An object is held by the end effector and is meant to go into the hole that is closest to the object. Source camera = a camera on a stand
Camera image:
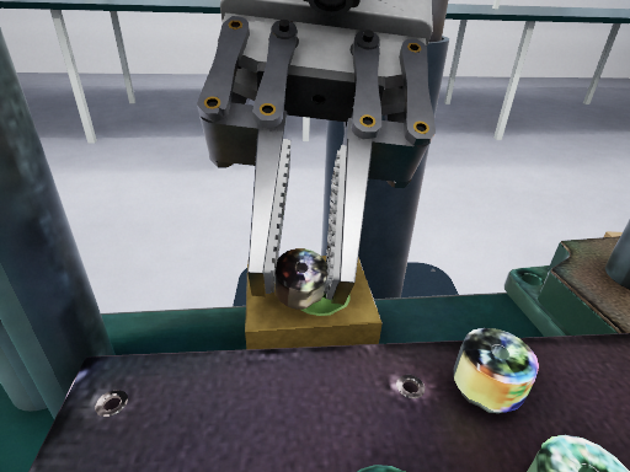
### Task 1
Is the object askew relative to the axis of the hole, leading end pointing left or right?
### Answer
left
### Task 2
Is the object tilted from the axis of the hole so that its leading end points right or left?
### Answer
left
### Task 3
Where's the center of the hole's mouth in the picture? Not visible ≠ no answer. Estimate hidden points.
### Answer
(320, 294)
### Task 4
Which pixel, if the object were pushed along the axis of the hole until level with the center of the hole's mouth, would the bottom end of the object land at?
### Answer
(298, 302)
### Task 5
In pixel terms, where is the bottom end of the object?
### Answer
(298, 294)
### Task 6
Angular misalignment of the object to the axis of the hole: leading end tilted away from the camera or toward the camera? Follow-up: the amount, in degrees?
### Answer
away, 16°
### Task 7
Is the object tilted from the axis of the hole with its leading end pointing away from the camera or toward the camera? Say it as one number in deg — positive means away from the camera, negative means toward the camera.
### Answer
16
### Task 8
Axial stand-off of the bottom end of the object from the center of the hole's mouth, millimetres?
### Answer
4 mm
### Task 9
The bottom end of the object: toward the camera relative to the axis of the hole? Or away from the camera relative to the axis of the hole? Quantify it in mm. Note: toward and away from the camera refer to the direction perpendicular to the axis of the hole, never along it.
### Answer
toward, 5 mm
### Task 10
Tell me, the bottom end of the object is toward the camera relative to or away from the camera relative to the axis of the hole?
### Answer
toward
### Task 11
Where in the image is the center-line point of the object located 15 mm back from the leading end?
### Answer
(301, 270)
